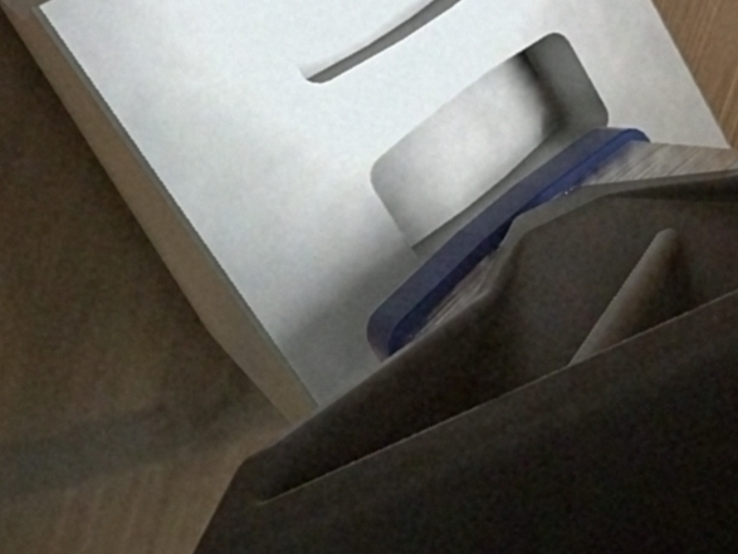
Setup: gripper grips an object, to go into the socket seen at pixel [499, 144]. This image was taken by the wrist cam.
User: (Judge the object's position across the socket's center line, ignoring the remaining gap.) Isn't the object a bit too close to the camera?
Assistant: Yes
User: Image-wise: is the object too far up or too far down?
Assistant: Too far down
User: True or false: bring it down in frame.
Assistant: False
